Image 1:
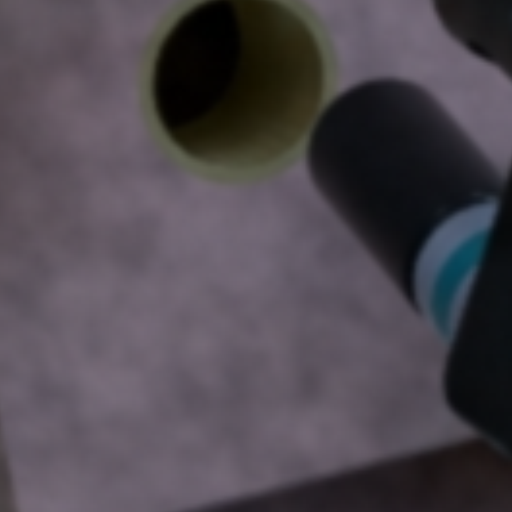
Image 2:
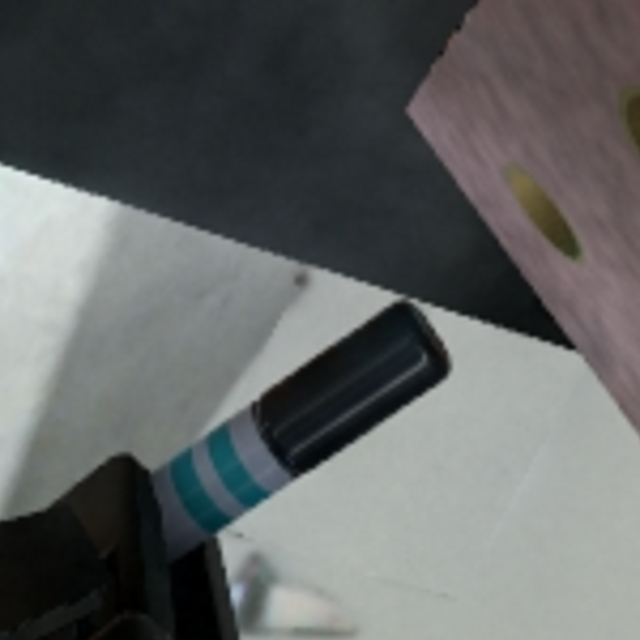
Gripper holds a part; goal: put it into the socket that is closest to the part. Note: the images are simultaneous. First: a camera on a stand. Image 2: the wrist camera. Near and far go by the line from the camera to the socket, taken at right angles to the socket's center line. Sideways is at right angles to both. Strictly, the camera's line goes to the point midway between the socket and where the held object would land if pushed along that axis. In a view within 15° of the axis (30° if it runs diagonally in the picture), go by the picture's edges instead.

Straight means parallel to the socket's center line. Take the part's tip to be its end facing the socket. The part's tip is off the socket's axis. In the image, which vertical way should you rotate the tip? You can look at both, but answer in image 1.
Down
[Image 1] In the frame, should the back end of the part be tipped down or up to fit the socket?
up
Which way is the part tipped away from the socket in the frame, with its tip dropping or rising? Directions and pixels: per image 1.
rising
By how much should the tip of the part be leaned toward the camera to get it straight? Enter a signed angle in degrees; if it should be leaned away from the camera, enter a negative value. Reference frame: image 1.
-9°
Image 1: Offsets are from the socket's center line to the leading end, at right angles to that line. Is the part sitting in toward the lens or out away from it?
out
